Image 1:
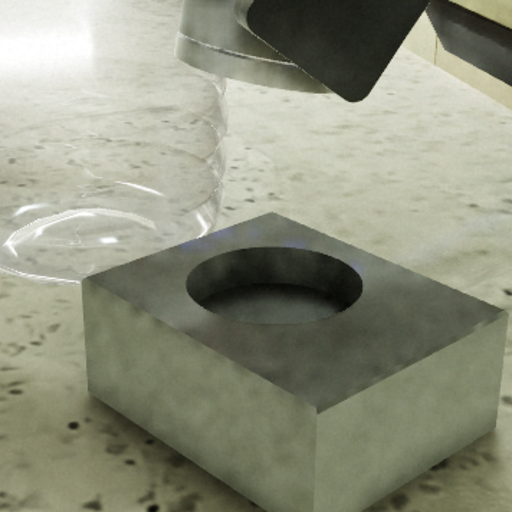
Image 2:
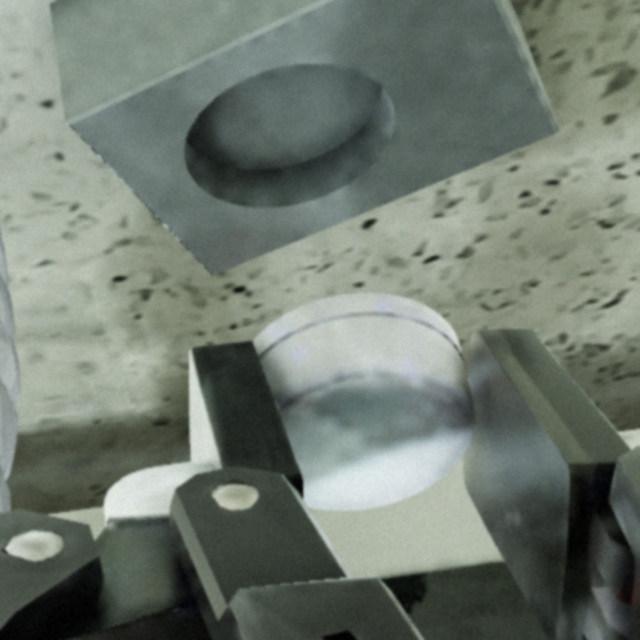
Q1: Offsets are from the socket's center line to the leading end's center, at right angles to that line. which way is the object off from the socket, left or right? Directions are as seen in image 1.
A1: left
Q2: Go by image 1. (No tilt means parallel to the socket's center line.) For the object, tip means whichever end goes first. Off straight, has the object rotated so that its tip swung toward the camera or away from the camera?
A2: Toward the camera
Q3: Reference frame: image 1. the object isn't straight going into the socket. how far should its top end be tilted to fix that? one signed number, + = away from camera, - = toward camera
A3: -6°
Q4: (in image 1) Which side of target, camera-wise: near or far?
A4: Near.
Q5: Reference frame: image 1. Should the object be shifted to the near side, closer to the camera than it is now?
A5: No
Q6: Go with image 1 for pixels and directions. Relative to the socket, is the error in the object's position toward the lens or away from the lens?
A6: Toward the lens
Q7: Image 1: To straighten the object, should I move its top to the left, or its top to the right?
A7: Top to the left
